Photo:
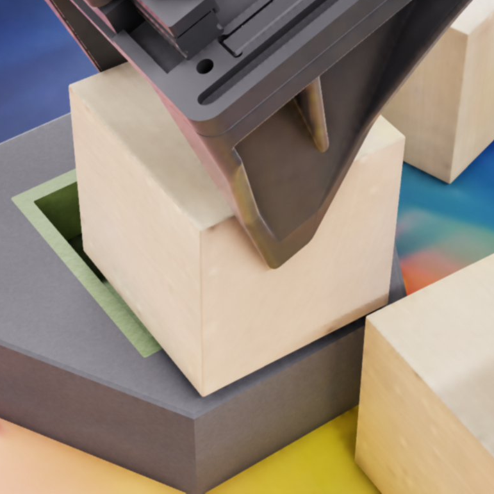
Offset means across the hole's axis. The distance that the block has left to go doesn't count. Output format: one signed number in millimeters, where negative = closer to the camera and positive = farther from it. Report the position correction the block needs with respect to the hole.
23.1
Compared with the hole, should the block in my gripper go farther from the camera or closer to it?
It should go farther from the camera.
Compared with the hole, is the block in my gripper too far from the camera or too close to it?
It's too close to the camera.
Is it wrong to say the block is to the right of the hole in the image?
No
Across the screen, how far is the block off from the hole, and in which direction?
14.1 mm to the right
